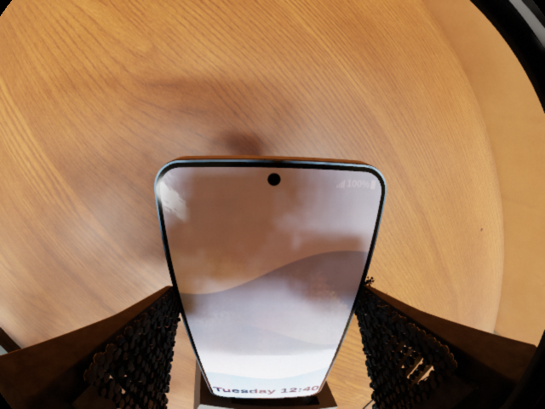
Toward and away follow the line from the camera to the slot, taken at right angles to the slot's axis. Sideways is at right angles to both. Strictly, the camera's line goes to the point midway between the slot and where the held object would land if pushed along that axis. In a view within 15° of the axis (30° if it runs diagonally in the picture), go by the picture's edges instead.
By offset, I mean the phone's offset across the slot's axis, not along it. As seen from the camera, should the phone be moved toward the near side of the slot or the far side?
far
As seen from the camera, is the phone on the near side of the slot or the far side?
near
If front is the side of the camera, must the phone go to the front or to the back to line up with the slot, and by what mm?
To the back, 14.4 mm.
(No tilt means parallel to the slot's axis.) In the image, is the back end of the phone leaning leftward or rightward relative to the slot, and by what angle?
Leftward, 12°
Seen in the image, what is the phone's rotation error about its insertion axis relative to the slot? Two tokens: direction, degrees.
clockwise 7
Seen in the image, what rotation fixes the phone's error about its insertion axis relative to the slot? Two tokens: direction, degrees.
anticlockwise 7
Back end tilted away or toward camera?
toward
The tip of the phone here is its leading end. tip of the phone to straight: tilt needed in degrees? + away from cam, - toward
-21°
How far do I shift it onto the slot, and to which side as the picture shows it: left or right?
11.2 mm to the right
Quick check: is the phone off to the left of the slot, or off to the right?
It's off to the left.
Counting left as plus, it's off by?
11.2 mm
